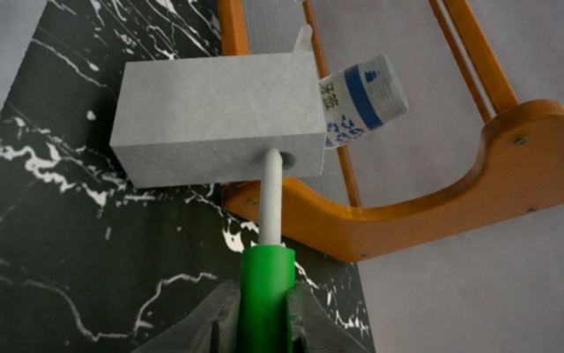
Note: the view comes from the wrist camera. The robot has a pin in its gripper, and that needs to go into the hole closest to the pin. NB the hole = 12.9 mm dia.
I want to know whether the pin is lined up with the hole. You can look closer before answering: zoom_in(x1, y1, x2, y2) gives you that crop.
zoom_in(190, 90, 320, 220)
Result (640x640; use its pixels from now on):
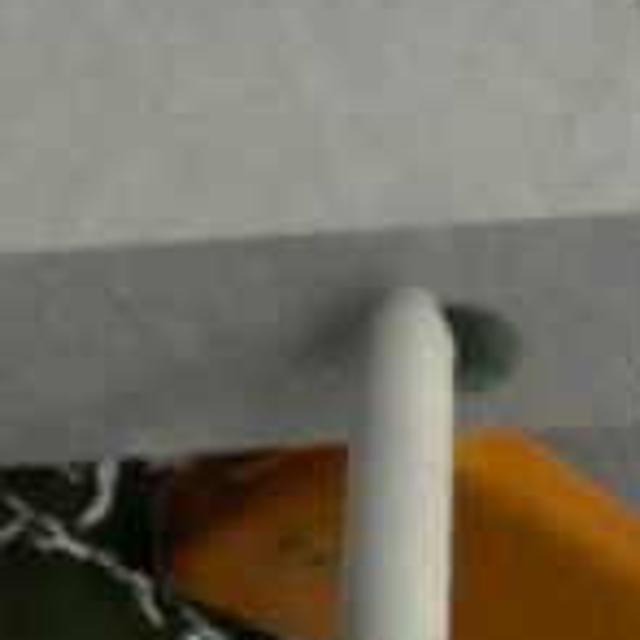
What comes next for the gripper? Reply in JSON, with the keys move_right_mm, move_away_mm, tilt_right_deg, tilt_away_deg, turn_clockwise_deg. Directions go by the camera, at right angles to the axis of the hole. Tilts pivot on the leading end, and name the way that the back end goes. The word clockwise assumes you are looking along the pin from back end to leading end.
{"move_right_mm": 2.4, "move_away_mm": 8.5, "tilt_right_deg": 5, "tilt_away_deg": -5, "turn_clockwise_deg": 0}
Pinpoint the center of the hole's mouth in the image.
(438, 352)
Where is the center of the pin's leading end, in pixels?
(405, 299)
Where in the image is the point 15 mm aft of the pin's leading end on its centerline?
(399, 462)
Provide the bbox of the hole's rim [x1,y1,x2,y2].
[362, 306, 514, 395]
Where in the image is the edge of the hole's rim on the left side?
(362, 358)
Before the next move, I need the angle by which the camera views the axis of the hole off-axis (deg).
54.2
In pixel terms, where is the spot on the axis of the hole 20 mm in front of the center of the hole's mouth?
(456, 556)
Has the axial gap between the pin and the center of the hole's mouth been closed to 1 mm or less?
Yes
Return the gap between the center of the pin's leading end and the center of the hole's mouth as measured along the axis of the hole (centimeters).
0.06
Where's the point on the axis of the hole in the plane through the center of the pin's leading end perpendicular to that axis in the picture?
(439, 358)
